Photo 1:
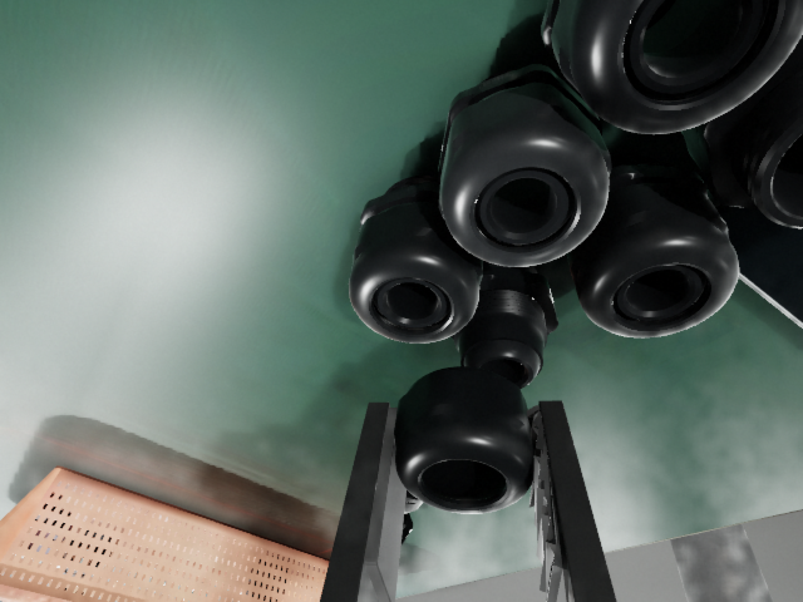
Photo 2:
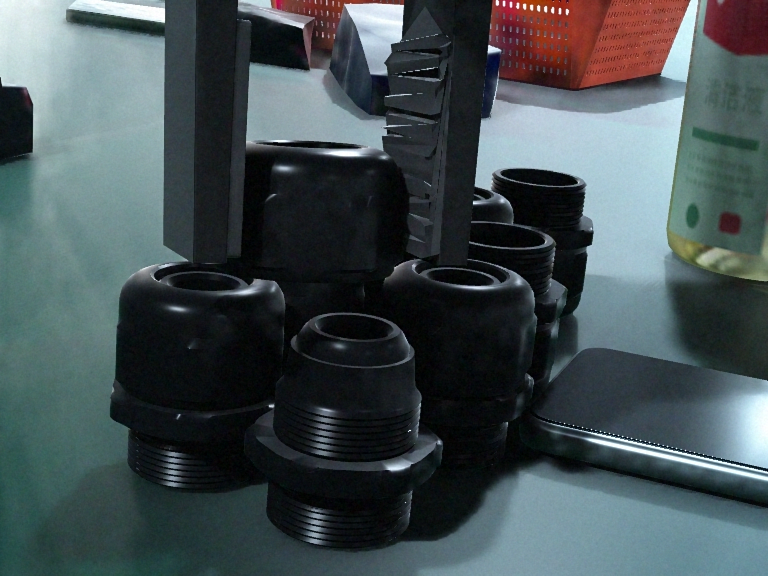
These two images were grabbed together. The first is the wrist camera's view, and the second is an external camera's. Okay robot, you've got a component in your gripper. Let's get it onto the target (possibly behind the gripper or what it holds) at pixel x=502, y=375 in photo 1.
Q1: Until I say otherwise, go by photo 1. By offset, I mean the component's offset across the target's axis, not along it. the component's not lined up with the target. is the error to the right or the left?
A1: to the left
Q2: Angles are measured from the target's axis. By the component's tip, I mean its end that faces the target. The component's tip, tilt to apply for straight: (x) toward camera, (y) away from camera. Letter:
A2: x
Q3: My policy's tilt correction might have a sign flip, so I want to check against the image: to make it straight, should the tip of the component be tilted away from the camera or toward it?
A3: The tip should be tilted toward the camera.
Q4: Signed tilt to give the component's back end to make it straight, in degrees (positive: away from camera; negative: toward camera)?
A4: +7.3°
